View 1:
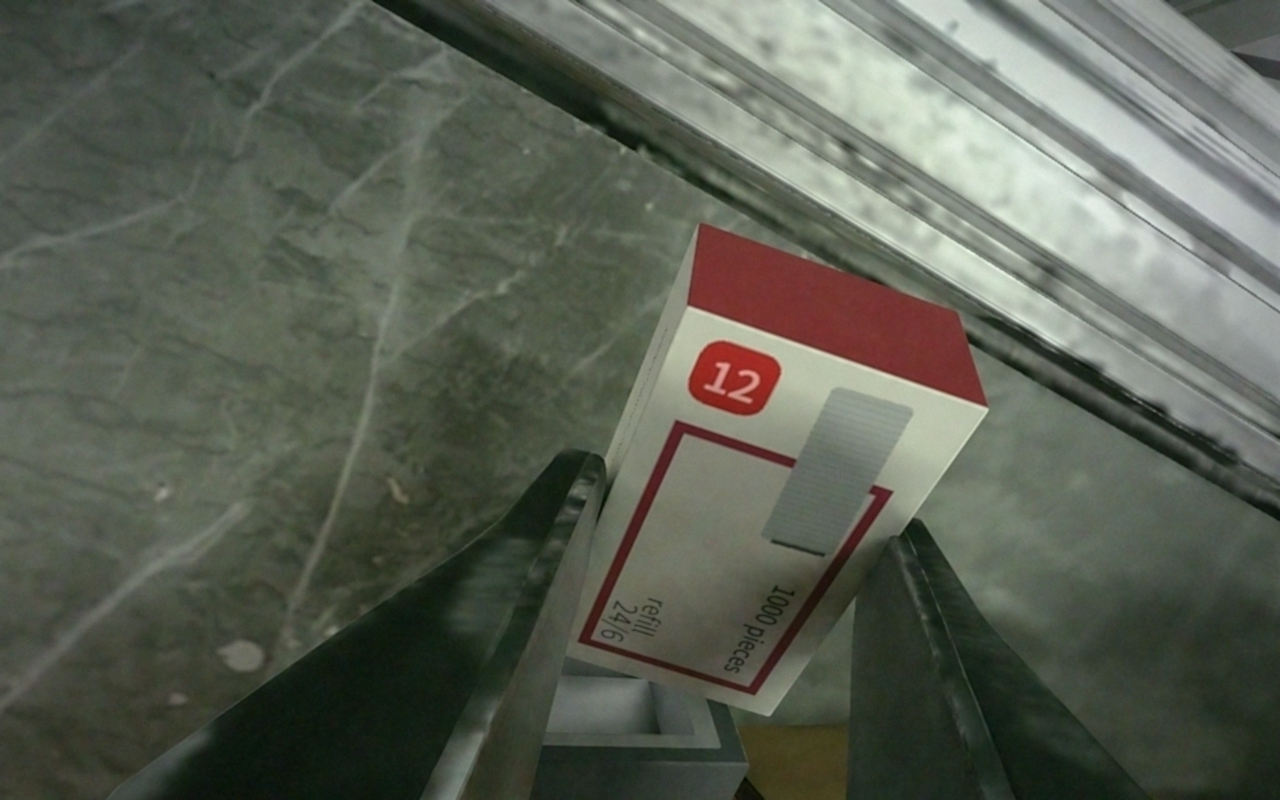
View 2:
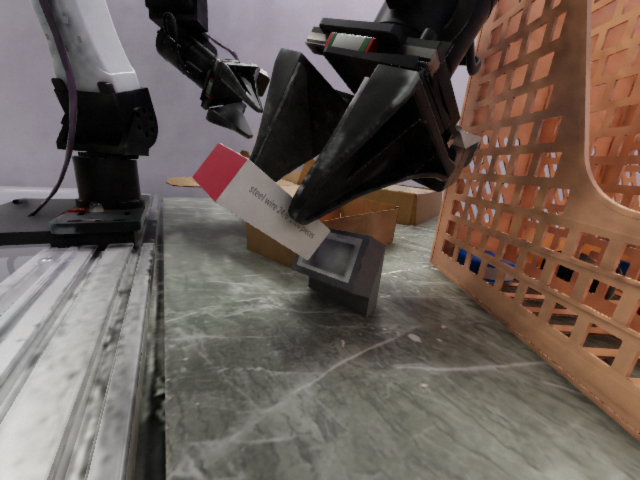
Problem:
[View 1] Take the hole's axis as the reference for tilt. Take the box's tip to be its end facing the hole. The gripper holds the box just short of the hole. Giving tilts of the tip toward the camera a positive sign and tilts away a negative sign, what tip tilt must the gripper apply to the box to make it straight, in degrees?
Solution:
+7°
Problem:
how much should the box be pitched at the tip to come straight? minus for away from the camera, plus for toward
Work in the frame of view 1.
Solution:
+7°
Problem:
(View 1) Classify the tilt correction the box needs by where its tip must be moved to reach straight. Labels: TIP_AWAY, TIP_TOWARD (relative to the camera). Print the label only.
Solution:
TIP_TOWARD
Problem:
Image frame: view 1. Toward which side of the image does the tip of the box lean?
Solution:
Left
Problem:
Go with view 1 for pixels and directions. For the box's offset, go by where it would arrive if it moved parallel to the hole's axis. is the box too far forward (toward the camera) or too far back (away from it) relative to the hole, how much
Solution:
too far forward, 2.0 mm
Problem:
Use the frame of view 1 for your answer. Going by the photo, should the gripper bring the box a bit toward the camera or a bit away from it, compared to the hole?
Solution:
A bit away from the camera, 2.0 mm.
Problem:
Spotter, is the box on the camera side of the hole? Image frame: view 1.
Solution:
Yes
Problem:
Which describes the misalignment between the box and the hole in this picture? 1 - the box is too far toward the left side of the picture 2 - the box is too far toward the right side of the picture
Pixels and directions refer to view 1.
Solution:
2
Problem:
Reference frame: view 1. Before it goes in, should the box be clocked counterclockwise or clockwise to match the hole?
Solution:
counterclockwise
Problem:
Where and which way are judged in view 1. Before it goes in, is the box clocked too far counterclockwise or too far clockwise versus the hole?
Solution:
clockwise
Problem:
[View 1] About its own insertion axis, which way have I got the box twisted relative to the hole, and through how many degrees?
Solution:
Clockwise, through 17 degrees.
